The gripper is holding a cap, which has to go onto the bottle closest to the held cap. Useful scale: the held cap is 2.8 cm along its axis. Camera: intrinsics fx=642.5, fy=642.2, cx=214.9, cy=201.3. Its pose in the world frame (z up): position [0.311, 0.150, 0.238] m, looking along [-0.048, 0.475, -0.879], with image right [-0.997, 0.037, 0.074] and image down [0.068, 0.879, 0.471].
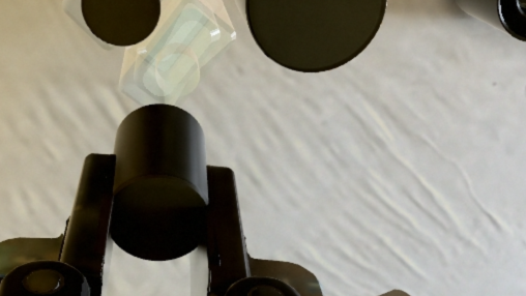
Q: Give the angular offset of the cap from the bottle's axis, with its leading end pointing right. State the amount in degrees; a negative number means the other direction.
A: 1.2
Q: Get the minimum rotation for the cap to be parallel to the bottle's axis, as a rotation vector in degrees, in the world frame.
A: [7, -1, 0]
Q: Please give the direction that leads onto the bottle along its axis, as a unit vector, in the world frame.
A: [0.00, 0.00, -1.00]
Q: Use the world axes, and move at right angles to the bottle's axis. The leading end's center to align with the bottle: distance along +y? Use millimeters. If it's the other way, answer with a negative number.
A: 0.1
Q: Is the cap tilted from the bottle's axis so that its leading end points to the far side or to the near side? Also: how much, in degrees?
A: Near side, 7.1°
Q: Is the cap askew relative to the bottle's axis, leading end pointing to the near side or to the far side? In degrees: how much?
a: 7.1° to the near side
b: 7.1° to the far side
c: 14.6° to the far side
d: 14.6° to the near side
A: a
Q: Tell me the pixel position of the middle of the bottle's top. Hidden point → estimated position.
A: [177, 75]
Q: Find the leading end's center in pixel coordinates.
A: [160, 144]
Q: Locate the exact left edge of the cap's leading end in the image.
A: [115, 145]
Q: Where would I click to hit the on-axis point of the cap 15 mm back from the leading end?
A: [159, 183]
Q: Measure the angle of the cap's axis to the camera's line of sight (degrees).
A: 30.2°
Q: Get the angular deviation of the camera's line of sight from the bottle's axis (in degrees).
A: 17.1°
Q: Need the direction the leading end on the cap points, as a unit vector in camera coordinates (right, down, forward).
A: [-0.05, -0.58, 0.81]
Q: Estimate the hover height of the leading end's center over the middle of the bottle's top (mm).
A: 49.0 mm
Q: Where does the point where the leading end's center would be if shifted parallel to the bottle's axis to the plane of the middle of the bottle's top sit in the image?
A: [160, 75]
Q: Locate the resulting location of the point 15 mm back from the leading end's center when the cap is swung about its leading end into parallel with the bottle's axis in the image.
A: [160, 174]
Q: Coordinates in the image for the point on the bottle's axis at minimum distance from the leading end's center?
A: [183, 143]
